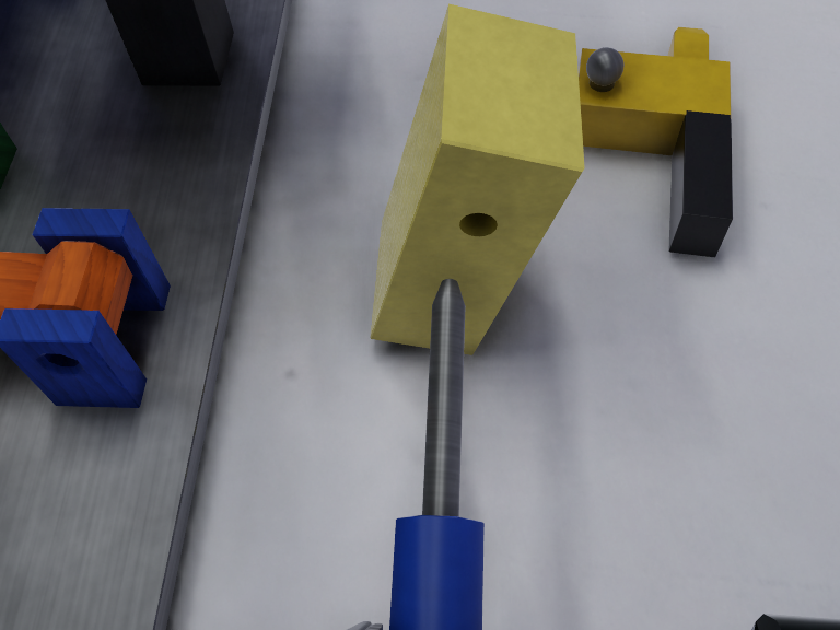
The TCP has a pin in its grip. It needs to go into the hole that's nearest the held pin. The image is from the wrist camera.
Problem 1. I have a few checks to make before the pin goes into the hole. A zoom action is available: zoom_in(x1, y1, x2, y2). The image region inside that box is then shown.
zoom_in(300, 160, 590, 450)
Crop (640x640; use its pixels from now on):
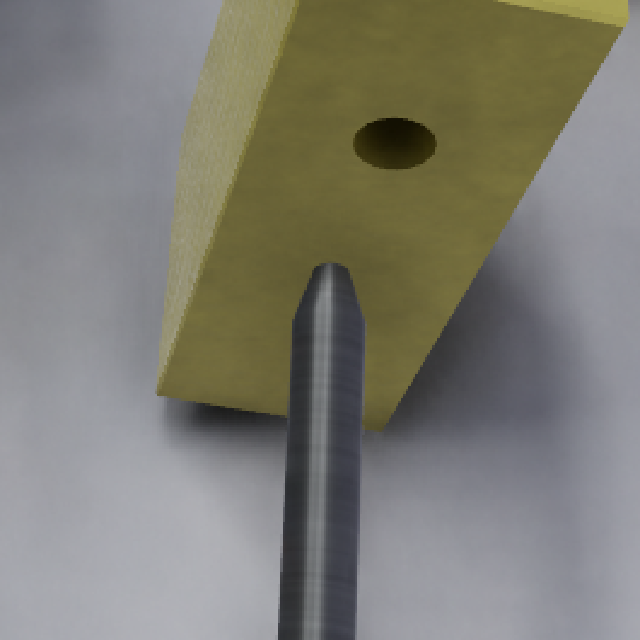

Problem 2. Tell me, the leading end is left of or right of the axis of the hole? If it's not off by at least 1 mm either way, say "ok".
Left

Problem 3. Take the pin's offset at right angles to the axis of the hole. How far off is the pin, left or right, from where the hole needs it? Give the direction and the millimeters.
5 mm left

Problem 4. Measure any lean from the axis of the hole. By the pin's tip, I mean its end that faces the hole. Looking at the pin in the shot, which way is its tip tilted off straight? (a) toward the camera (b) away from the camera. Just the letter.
a

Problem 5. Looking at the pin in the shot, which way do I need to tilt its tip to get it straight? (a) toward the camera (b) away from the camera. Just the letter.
b
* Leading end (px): [331, 268]
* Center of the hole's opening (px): [394, 144]
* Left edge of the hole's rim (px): [352, 143]
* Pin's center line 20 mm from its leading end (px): [322, 499]
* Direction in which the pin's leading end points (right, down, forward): [0.05, -0.92, 0.39]
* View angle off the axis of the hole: 52 degrees
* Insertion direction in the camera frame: [0.05, -0.85, 0.53]
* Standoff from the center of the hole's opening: 14 mm
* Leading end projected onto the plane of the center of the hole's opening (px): [336, 138]
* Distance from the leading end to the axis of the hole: 5 mm
